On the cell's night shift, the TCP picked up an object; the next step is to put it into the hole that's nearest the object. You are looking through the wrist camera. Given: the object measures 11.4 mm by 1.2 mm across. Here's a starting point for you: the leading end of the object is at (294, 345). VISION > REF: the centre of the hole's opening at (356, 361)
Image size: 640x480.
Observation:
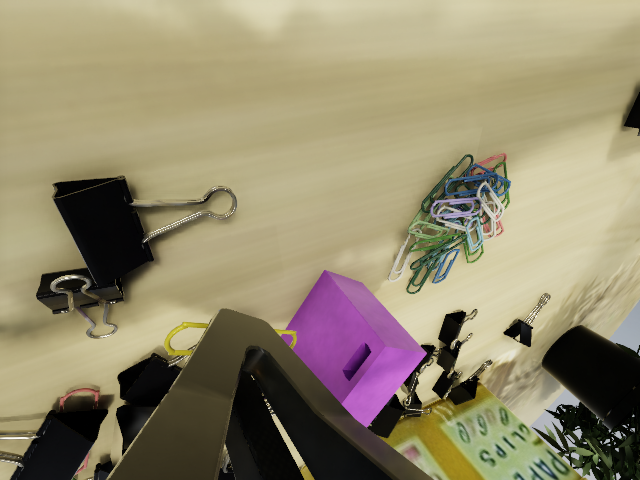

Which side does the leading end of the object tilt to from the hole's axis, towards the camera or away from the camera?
Away
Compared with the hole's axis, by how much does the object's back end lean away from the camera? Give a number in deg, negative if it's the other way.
-6
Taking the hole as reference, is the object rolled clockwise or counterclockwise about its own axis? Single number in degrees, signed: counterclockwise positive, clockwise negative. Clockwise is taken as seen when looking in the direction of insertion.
3
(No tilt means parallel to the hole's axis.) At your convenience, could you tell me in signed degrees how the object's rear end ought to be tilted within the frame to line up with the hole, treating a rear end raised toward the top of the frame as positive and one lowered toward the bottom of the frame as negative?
+4°
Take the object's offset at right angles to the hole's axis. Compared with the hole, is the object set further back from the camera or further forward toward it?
Further back
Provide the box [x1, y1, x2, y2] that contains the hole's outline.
[341, 340, 372, 382]
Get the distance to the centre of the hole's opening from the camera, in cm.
12.4 cm
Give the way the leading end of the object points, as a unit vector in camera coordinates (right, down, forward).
[0.67, 0.27, 0.69]
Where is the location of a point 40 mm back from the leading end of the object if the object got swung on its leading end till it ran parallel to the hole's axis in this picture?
(166, 328)
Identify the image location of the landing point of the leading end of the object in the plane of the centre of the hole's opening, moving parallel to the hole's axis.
(352, 352)
